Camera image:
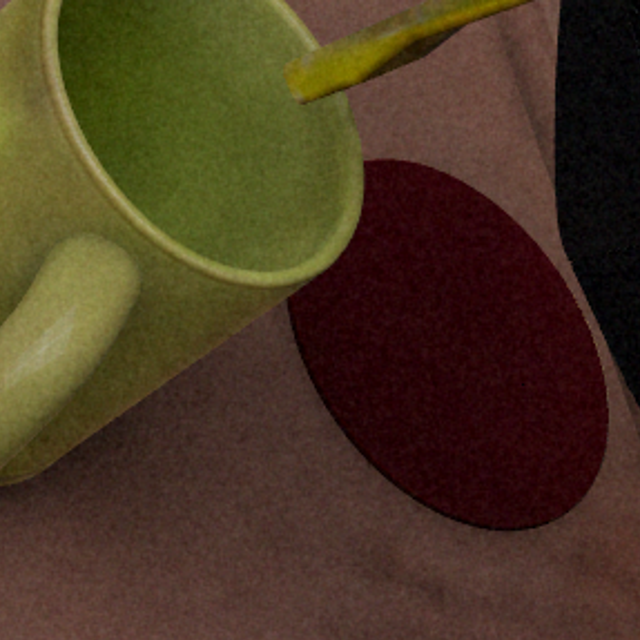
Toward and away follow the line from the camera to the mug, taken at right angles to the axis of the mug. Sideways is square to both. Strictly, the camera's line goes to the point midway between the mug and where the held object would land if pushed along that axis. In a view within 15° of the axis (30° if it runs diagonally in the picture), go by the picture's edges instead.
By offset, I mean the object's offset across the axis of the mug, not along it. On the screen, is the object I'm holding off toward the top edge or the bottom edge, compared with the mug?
bottom
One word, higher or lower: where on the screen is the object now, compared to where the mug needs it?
lower
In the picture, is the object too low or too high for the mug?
It's too low in the picture.
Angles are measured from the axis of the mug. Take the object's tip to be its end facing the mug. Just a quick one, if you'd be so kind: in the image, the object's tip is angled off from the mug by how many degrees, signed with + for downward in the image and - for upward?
-12.3°
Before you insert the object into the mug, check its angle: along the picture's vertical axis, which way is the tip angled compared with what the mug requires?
Up
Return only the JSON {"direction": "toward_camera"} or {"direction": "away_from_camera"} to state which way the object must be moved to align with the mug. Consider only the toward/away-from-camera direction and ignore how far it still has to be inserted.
{"direction": "toward_camera"}
